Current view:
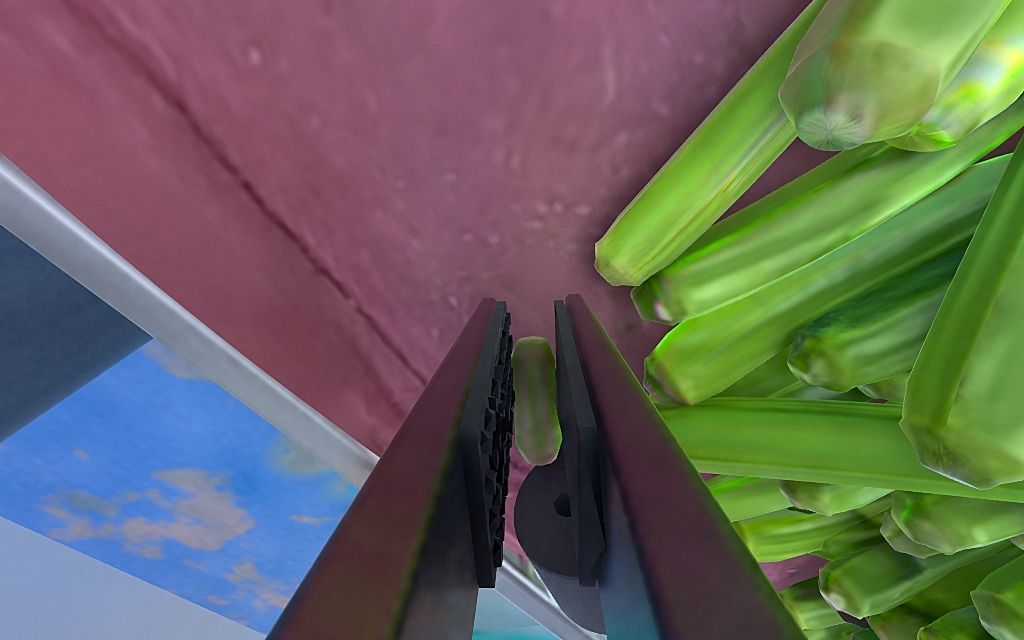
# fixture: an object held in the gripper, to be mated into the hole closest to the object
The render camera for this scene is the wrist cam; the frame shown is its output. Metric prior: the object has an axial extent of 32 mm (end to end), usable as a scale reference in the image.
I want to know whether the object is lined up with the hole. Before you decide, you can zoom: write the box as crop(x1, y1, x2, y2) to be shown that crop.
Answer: crop(420, 290, 680, 550)
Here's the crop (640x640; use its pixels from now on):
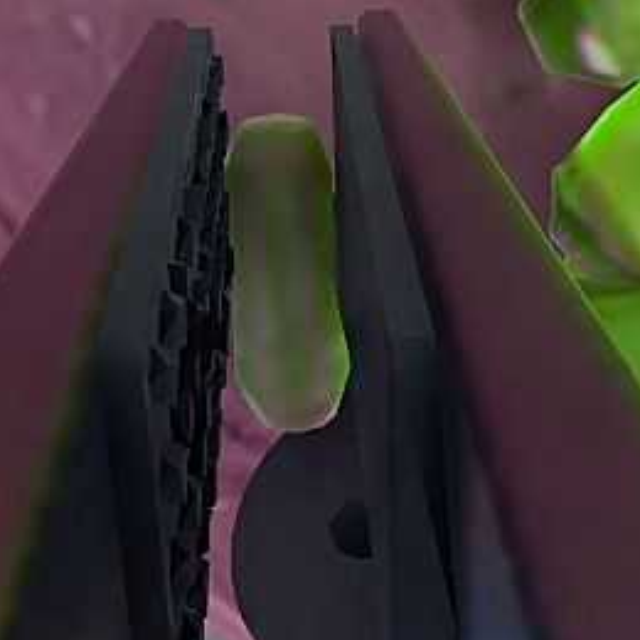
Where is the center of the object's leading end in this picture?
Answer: (297, 412)
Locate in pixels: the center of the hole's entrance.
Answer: (391, 519)
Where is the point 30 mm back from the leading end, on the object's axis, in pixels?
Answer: (263, 142)
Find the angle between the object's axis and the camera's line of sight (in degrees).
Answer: 52 degrees
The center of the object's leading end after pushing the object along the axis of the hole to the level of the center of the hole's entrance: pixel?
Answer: (336, 492)
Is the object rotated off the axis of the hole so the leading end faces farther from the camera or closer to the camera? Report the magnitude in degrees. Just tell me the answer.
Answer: Closer, 8 degrees
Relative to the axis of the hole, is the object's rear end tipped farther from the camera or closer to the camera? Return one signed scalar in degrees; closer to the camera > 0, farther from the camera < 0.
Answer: -8
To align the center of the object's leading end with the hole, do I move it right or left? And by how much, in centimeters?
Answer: Right, 0.40 cm
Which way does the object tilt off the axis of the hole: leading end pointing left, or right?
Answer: Left
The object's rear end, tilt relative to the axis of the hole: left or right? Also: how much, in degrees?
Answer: Right, 16 degrees
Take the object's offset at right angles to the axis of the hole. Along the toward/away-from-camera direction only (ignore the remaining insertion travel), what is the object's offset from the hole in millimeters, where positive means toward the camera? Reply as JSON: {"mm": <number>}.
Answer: {"mm": -5.8}
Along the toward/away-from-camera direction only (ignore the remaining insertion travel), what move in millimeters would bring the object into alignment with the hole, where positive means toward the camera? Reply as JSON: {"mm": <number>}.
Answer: {"mm": 5.8}
